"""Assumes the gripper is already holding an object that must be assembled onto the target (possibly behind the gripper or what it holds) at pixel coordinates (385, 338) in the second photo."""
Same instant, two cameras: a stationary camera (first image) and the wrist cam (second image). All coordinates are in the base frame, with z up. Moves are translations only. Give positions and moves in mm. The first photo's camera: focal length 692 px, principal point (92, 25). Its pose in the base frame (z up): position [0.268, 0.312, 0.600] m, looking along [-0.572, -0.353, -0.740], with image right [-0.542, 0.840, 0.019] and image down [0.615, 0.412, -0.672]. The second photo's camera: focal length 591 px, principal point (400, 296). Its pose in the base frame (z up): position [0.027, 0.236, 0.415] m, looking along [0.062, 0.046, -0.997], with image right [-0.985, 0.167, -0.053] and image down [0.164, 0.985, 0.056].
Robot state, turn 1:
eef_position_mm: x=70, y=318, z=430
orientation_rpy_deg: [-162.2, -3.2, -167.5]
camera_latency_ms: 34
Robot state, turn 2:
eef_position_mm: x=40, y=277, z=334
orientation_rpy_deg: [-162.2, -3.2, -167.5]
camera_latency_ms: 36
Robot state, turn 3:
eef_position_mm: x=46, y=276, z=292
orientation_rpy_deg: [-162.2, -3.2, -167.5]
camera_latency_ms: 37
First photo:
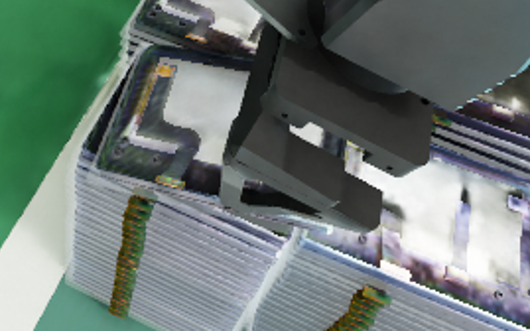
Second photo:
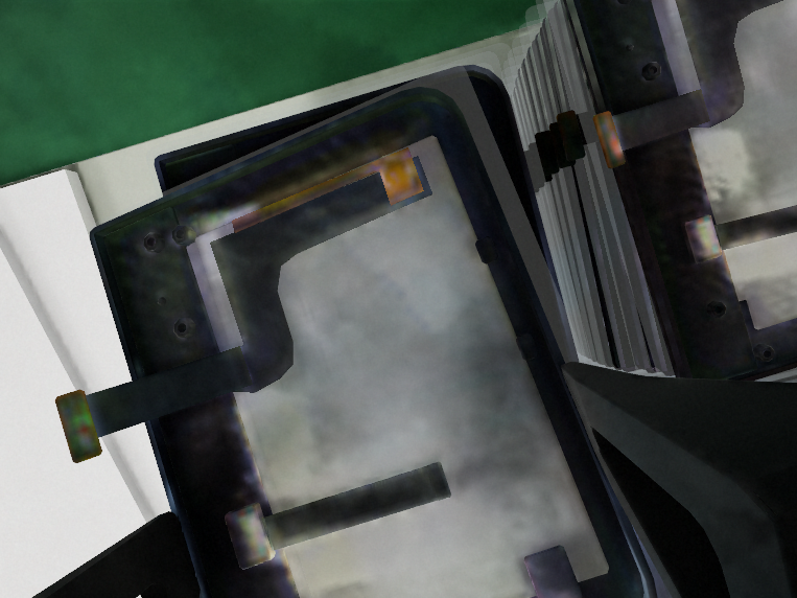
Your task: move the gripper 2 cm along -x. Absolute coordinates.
x=26, y=276, z=292
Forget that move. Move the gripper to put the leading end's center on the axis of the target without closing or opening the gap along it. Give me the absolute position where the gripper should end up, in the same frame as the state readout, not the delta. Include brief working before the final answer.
Now at x=46, y=276, z=292
Move by x=-7, y=-12, z=0
x: 46 - 7 = 39
y: 276 - 12 = 264
z: 292 + 0 = 292
Answer: x=39, y=264, z=292
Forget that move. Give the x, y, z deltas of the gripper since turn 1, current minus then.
x=-24, y=-42, z=-138
